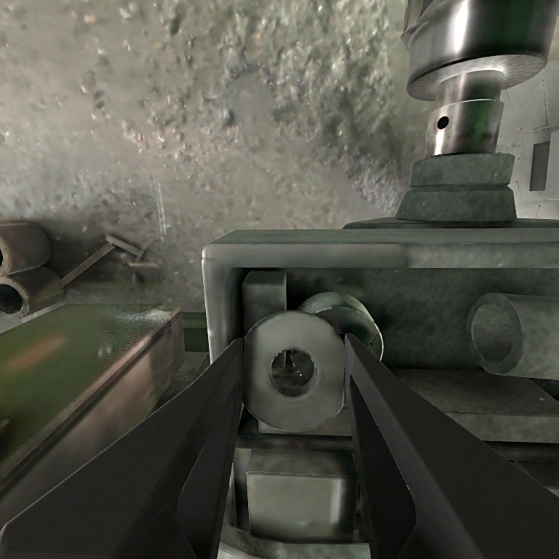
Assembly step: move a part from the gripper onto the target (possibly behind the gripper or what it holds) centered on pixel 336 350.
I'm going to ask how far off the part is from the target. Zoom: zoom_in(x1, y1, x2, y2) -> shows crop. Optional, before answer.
zoom_in(160, 190, 470, 500)
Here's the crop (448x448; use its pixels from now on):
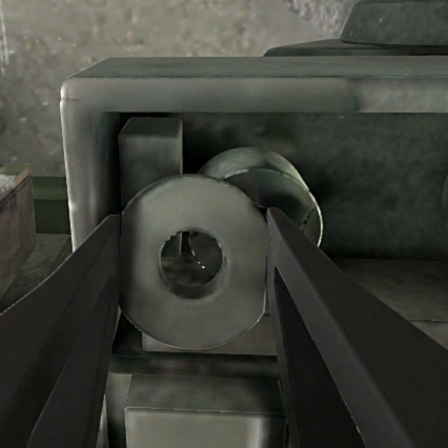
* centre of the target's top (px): x=254, y=231
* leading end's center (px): x=191, y=255
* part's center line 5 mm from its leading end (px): x=191, y=261
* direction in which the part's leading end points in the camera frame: [0.06, -0.01, 1.00]
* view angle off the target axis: 31 degrees
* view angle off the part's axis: 18 degrees
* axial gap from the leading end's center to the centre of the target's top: 9.2 mm
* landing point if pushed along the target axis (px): x=191, y=237
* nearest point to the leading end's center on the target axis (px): x=258, y=249

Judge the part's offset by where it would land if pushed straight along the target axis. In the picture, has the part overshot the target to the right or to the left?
It has overshot to the left.

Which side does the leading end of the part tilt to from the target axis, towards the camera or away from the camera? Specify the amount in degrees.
away, 15 degrees

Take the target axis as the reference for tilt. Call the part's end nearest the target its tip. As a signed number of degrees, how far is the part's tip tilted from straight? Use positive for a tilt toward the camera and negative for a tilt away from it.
-15°
